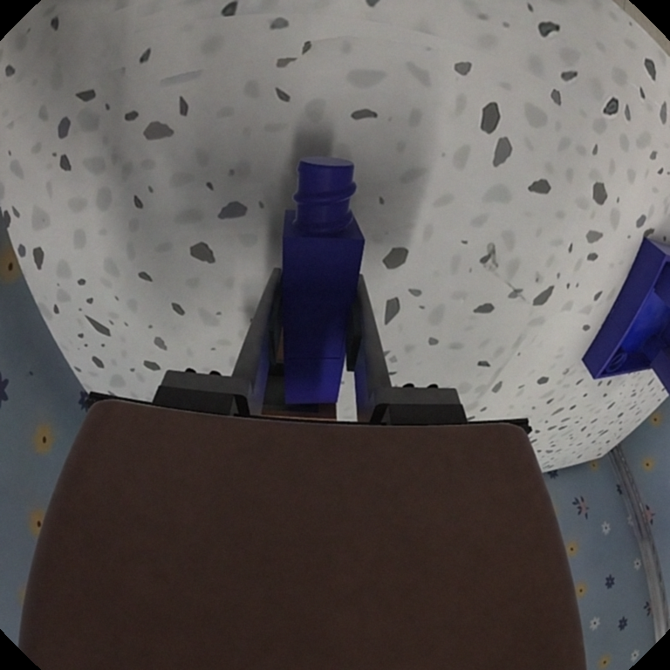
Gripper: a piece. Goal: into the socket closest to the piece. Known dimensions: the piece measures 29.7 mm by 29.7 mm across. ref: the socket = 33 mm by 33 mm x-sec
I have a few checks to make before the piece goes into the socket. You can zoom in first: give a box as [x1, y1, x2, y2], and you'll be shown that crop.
[190, 280, 410, 500]
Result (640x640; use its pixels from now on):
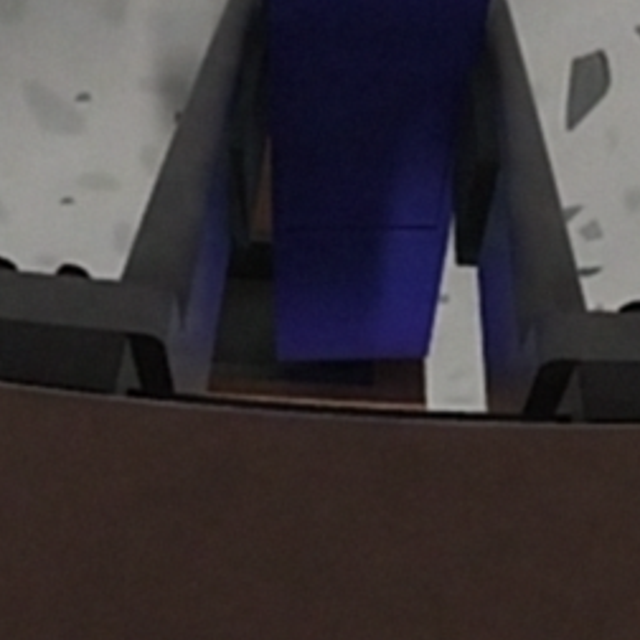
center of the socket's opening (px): (279, 301)
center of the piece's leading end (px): (348, 300)
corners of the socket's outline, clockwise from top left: (212, 238), (360, 247), (356, 371), (190, 360)
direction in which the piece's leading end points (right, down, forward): [-0.10, 0.74, 0.67]
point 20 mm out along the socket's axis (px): (277, 237)
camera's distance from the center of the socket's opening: 18.8 cm
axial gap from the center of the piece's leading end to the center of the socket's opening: 1.9 mm
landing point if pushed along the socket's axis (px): (348, 306)
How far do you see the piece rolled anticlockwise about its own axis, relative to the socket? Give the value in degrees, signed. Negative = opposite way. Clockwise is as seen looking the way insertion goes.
5.1
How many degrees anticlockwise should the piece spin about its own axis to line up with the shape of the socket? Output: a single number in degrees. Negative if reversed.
-5.1
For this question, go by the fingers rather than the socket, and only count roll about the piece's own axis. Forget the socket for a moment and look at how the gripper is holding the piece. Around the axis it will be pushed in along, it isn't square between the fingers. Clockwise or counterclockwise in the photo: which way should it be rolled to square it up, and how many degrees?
clockwise, 5.6 degrees
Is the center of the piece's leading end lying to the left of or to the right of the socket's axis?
right
